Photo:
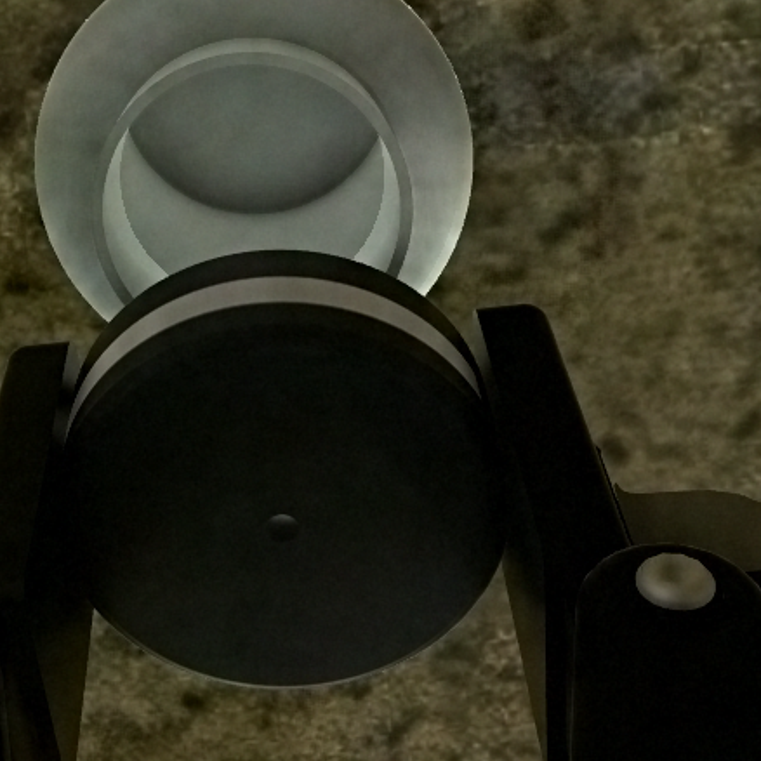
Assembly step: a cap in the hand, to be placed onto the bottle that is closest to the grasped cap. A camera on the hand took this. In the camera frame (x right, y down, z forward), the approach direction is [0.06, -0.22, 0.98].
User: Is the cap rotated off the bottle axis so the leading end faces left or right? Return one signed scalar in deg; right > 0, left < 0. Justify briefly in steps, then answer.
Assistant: Leading end at [278, 429]
10 mm back along its center line: [280, 495]
If it were straight, that would be at [279, 471]
The difference has a component of 1.1 px right
At about 11.26 px/mm, that's 1.1 / 11.26 = 0.1 mm
Its back end leans asin(0.1 / 10) = 1° that way, so its leading end points left
Final answer: -1
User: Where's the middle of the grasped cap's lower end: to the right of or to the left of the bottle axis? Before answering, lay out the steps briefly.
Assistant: Leading end at [278, 429], bottle at [250, 213]
Gap along the axis ≈ 7.2 mm
Pushed straight on, it lands at [277, 401]
Its miss has a component of 24.6 px right
Scale that way ≈ 10.06 px/mm
Offset = 24.6 / 10.06 = 2.4 mm
Final answer: Right
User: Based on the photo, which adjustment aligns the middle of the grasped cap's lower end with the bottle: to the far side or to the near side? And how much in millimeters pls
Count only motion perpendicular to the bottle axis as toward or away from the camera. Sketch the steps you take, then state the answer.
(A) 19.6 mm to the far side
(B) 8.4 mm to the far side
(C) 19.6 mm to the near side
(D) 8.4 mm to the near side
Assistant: Leading end at [278, 429], bottle at [250, 213]
Gap along the axis ≈ 7.2 mm
Pushed straight on, it lands at [277, 401]
Its miss has a component of 188.4 px to the far side
Scale that way ≈ 9.63 px/mm
Offset = 188.4 / 9.63 = 19.6 mm
Final answer: C
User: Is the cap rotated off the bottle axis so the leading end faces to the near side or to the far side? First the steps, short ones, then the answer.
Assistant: If it were straight, the cap would be seen about 22° from end-on
It's seen about 36° from end-on
Its back end leans 36 - 22 = 14° to the far side, so its leading end points to the near side
Final answer: Near side
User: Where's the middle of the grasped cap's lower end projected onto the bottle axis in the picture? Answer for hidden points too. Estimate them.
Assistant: [249, 231]
